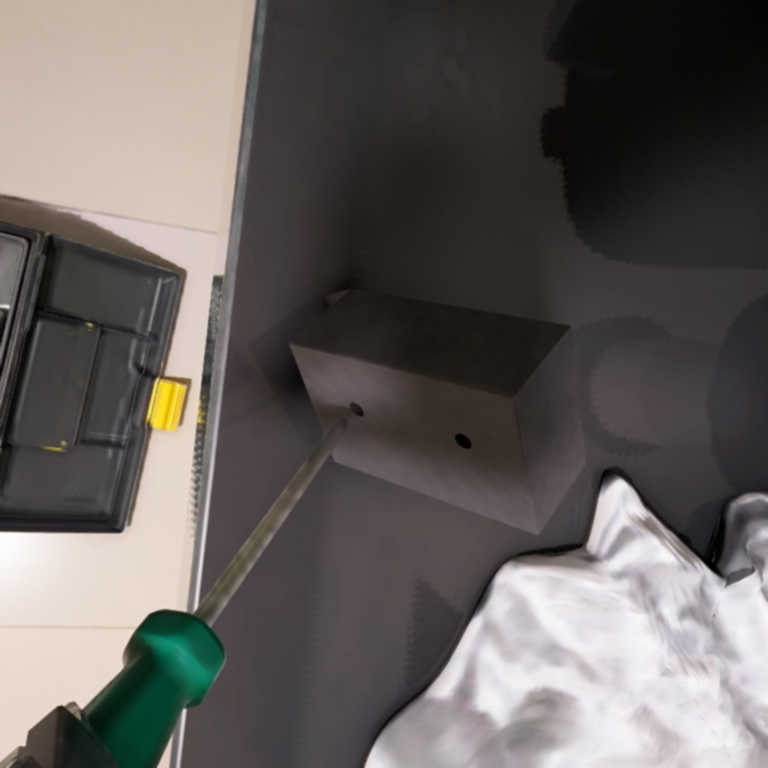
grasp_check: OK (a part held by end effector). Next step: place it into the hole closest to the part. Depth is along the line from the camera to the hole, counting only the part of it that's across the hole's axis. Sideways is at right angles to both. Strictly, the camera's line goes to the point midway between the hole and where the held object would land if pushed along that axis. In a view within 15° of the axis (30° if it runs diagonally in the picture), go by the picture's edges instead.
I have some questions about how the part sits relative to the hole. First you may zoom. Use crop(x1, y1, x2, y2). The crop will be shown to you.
crop(270, 380, 400, 510)
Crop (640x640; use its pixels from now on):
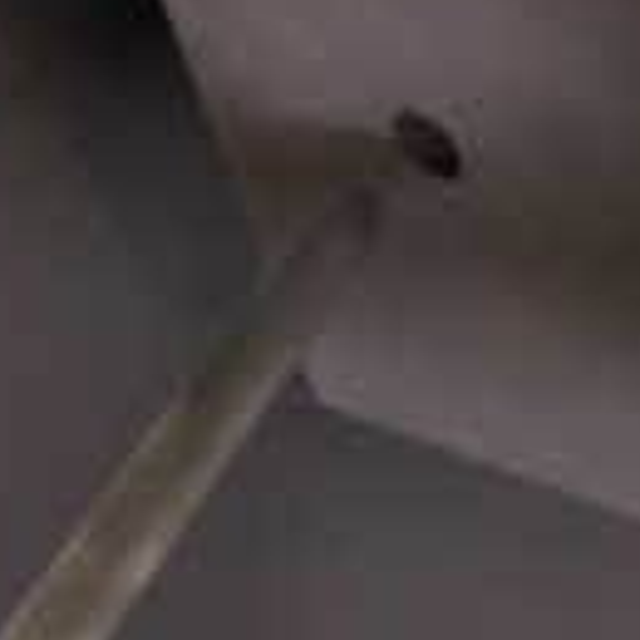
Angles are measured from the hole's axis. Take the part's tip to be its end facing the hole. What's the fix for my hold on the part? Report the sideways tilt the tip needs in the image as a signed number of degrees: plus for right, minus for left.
5°
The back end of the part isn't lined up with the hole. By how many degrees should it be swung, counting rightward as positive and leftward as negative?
-5°
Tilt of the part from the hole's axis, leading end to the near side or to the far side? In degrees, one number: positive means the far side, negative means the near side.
28
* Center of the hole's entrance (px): [427, 145]
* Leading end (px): [361, 207]
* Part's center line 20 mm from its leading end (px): [254, 358]
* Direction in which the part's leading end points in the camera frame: [0.27, -0.40, 0.88]
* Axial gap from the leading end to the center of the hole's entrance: 6.8 mm
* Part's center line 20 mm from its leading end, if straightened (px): [160, 410]
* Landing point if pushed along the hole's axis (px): [425, 143]
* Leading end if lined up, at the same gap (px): [363, 209]
